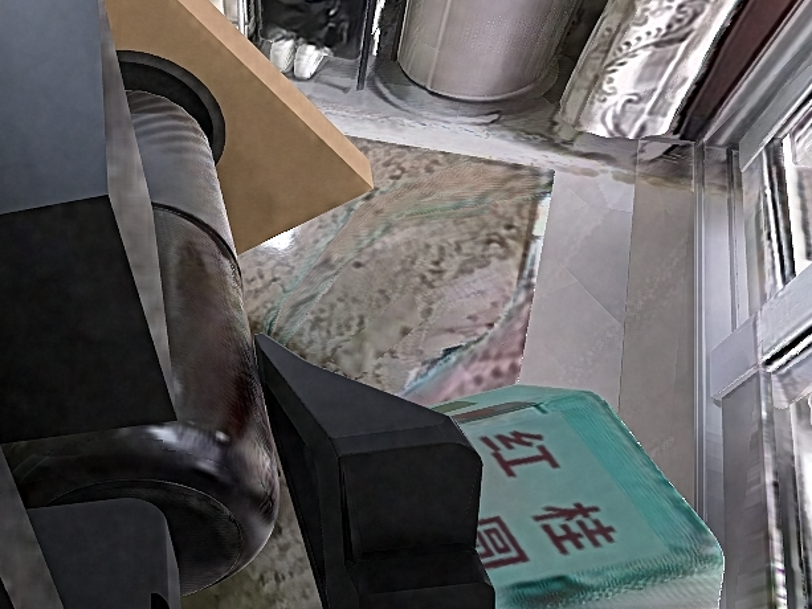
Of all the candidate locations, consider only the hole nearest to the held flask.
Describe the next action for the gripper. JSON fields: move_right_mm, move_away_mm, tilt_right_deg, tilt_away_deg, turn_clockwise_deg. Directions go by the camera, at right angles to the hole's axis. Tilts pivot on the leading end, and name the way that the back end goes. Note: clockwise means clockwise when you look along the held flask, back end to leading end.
{"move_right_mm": -3.1, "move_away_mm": 1.7, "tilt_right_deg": -5, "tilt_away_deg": 19, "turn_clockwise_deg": 0}
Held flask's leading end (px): (127, 173)
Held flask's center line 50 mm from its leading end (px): (127, 230)
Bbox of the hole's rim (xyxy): [45, 62, 213, 192]
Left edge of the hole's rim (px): (45, 118)
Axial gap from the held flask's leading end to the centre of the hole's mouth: 28 mm
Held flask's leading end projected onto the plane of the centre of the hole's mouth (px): (135, 133)
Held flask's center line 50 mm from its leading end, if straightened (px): (111, 258)
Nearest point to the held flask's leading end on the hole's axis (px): (120, 174)
